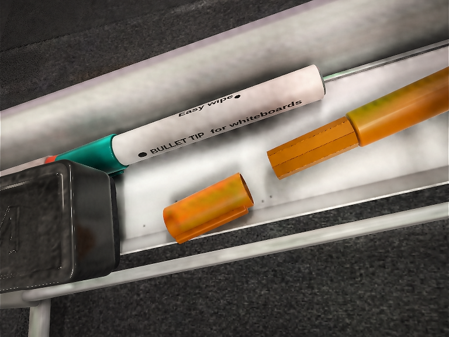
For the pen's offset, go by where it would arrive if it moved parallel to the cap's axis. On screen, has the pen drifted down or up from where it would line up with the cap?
Up
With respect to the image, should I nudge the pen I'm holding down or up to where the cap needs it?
down
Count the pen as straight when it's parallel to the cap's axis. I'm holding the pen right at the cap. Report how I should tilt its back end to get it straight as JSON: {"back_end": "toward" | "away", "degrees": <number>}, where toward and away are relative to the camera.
{"back_end": "away", "degrees": 6}
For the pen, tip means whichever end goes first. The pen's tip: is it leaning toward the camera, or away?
away
